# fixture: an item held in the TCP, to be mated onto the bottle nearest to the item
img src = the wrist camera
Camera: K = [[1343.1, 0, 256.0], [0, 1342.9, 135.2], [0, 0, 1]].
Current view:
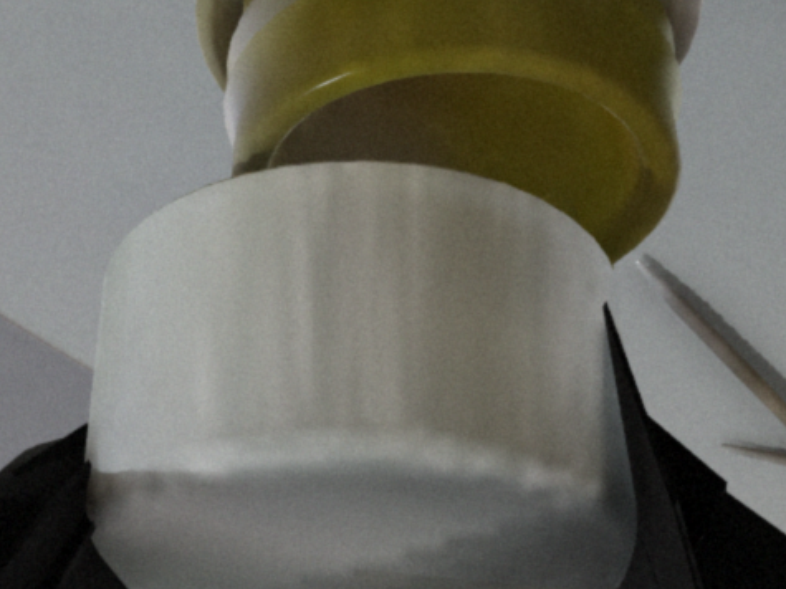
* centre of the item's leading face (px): [356, 303]
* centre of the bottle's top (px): [464, 210]
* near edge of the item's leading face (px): [343, 156]
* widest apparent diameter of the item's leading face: 510 px
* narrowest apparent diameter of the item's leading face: 255 px
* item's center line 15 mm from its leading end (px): [357, 540]
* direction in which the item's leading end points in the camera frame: [0.04, -0.80, 0.59]
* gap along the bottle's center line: 2 mm
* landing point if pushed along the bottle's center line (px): [356, 276]
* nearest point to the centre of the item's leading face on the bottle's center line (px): [466, 238]
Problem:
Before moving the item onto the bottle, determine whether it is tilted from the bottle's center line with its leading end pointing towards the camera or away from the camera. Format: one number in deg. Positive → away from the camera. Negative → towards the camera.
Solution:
-1
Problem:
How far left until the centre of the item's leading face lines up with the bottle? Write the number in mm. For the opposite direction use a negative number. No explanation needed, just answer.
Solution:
-7
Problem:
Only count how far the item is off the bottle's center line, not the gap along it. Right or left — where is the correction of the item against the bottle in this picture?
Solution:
Right
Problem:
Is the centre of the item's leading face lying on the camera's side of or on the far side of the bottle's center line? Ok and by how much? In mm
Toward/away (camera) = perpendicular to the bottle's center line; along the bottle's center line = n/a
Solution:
far side, 7 mm
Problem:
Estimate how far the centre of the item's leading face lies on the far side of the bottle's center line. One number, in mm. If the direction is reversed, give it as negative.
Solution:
7
